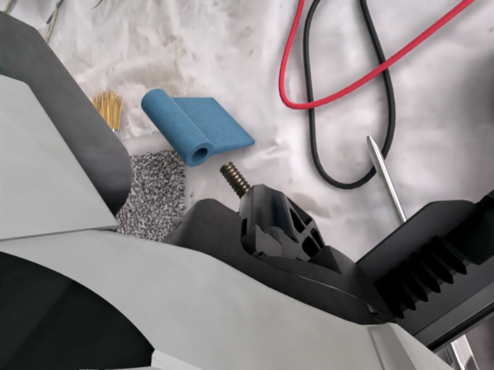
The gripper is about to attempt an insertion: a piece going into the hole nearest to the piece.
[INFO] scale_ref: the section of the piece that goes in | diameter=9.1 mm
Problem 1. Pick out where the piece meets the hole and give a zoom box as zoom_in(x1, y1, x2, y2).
zoom_in(160, 130, 260, 230)
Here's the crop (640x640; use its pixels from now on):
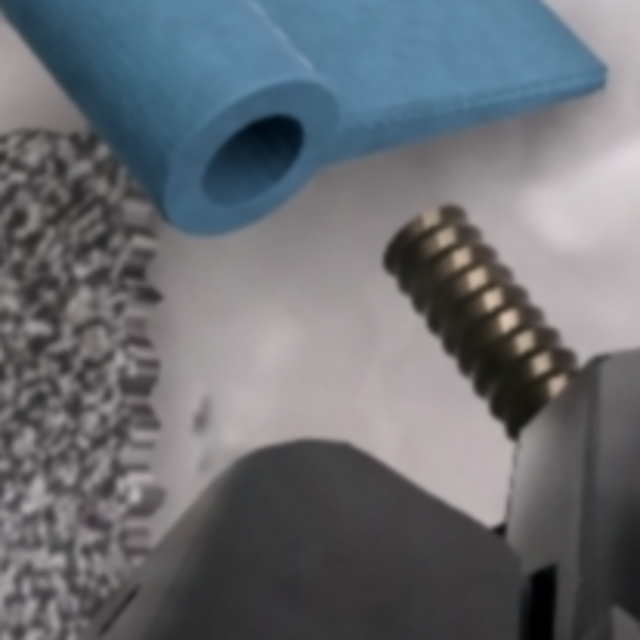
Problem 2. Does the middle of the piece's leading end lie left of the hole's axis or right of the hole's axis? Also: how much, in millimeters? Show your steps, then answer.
Leading end at (426, 242), hole at (253, 160)
Gap along the axis ≈ 13.5 mm
Pushed straight in, it lands at (333, 134)
Its miss has a component of 77.4 px right
Scale that way ≈ 11.87 px/mm
Offset = 77.4 / 11.87 = 6.5 mm
Answer: right, 6.5 mm
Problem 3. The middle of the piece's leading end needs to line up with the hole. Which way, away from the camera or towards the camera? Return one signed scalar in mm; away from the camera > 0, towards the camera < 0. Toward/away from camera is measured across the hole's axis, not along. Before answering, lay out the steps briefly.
Leading end at (426, 242), hole at (253, 160)
Gap along the axis ≈ 13.5 mm
Pushed straight in, it lands at (333, 134)
Its miss has a component of 31.2 px away from the camera
Scale that way ≈ 6.29 px/mm
Offset = 31.2 / 6.29 = 5.0 mm
Answer: -5.0
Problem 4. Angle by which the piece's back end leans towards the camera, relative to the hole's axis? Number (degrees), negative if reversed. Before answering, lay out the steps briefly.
Leading end at (426, 242)
10 mm back along its center line: (490, 327)
If it were straight, that would be at (499, 326)
The difference has a component of 3.9 px towards the camera
At about 4.79 px/mm, that's 3.9 / 4.79 = 0.8 mm
Its back end leans asin(0.8 / 10) = 5° that way, so its leading end points away from the camera
Answer: 5
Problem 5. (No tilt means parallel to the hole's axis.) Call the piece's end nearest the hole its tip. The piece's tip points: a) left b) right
b
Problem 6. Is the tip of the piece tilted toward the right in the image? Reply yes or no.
yes
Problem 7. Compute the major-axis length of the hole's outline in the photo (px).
120 px
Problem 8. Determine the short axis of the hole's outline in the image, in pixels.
65 px
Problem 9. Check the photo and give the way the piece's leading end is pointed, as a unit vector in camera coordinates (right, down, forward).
[-0.55, -0.72, 0.43]
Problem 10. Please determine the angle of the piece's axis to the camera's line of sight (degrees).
59 degrees
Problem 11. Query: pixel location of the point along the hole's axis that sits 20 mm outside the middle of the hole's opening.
(394, 329)
